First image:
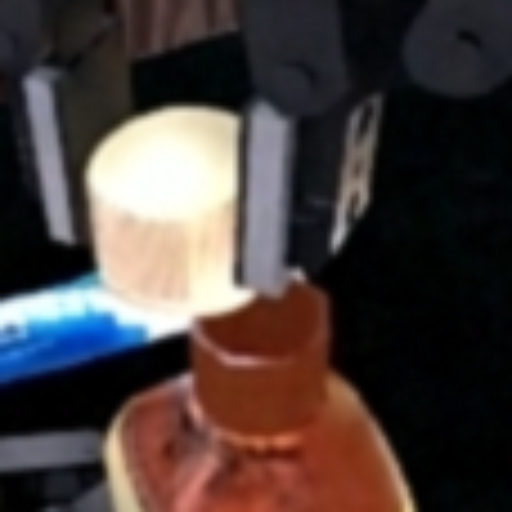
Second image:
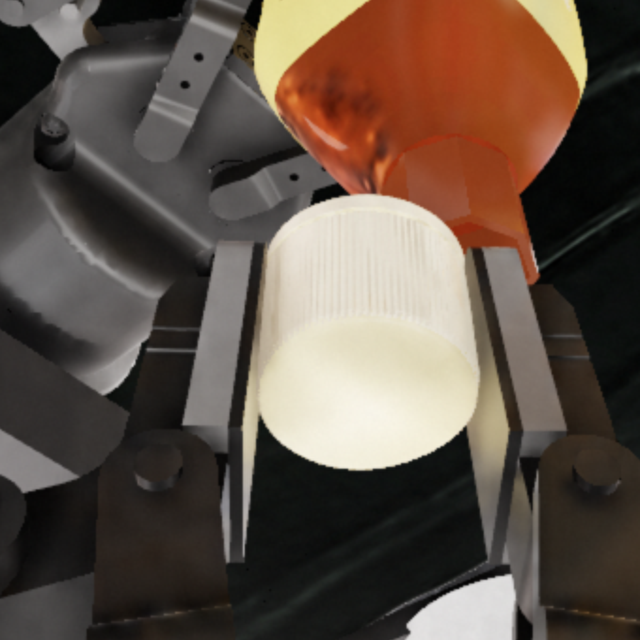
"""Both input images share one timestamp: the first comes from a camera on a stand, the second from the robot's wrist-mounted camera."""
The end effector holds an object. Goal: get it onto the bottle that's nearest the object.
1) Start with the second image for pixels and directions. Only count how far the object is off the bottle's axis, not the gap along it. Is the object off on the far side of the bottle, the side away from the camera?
No
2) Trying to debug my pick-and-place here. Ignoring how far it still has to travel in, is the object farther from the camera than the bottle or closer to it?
Closer
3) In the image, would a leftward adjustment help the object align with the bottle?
No
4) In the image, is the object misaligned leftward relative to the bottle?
Yes
